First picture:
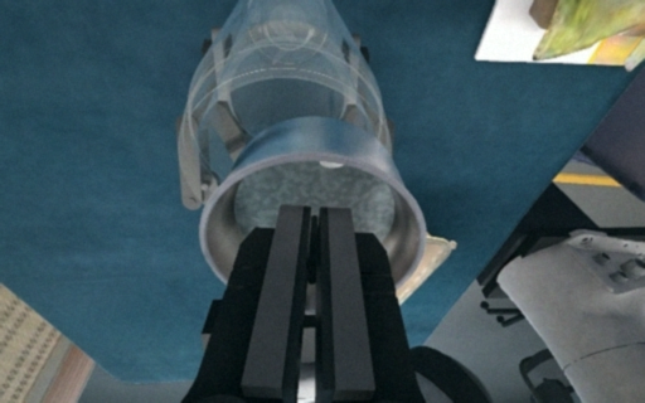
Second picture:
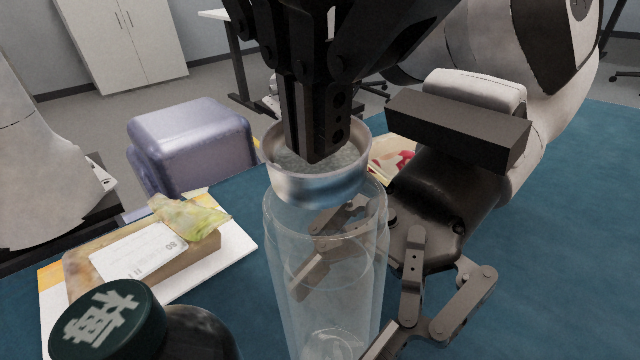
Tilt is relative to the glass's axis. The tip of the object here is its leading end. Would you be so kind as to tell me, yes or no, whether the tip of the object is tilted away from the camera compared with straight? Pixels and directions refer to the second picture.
Yes
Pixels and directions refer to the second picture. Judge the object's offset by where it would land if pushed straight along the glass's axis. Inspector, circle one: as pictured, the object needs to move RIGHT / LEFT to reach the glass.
Right
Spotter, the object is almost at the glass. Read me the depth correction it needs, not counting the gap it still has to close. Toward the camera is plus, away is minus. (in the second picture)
+7.7 mm
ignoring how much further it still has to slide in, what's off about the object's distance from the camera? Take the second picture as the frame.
it's too far
